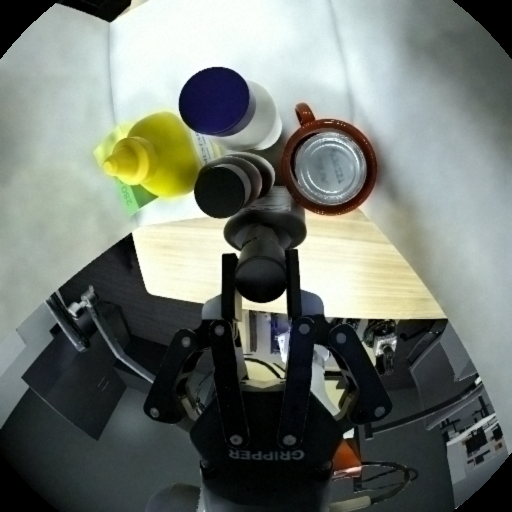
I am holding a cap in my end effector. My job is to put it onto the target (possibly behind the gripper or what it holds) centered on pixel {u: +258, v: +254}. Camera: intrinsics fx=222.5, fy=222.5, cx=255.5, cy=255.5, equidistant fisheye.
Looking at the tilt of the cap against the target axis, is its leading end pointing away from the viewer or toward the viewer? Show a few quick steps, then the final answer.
If it were straight, the cap would be seen about 30° from end-on
It's seen about 25° from end-on
Its tail end leans 30 - 25 = 5° toward the viewer, so its leading end points away from the viewer
Answer: away

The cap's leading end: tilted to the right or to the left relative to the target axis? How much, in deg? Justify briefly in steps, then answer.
Leading end at (262,260)
20 mm back along its center line: (261,275)
If it were straight, that would be at (258,277)
The difference has a component of 2.6 px to the right
At about 1.77 px/mm, that's 2.6 / 1.77 = 1.5 mm
Its tail end leans asin(1.5 / 20) = 4° that way, so its leading end points to the left
Answer: left, 4°

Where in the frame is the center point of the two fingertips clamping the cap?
(261,255)

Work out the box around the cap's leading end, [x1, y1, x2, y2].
[239, 238, 285, 280]

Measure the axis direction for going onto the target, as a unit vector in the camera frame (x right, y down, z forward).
[0.15, -0.46, 0.87]

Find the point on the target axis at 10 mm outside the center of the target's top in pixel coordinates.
(255,261)

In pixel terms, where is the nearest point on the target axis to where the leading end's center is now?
(256,259)

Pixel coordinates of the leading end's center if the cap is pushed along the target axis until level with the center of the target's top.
(263,255)
